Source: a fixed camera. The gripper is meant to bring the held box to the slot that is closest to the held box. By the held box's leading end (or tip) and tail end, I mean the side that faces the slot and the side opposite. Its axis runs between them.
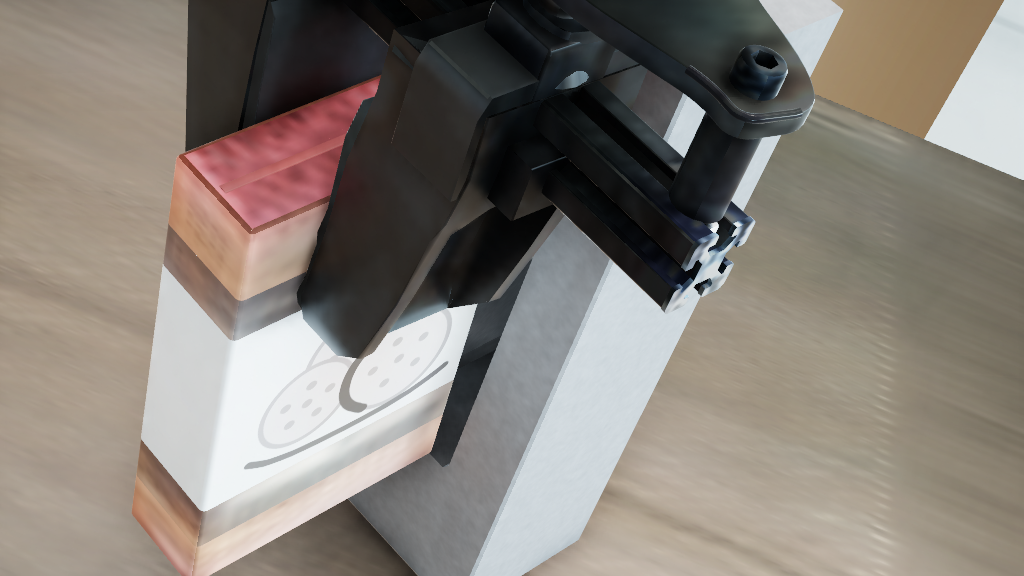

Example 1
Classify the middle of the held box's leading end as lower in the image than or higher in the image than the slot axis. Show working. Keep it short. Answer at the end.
Leading end at [447, 266], slot at [474, 272]
Gap along the axis ≈ 4.0 mm
Pushed straight in, it lands at [466, 257]
Its miss has a component of 17.3 px toward the top of the picture
Scale that way ≈ 6.75 px/mm
Offset = 17.3 / 6.75 = 2.6 mm
Final answer: higher
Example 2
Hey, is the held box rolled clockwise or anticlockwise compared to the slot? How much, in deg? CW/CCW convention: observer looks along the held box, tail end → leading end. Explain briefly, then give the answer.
Across its leading end, its midline runs from [414, 232] to [481, 300]
Matched to the slot, that would run from [414, 232] to [480, 300]
So it's rolled about 0°
Final answer: 0 deg
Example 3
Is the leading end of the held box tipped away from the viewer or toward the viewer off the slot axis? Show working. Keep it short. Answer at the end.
Leading end at [447, 266]
30 mm back along its center line: [283, 345]
If it were straight, that would be at [288, 338]
The difference has a component of 8.5 px away from the viewer
At about 3.9 px/mm, that's 8.5 / 3.9 = 2.2 mm
Its tail end leans asin(2.2 / 30) = 4° that way, so its leading end points toward the viewer
Final answer: toward
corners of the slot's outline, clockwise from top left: [507, 36], [591, 111], [446, 471], [380, 401]
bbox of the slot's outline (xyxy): [380, 36, 591, 471]
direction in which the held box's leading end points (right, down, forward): [0.73, -0.37, 0.57]
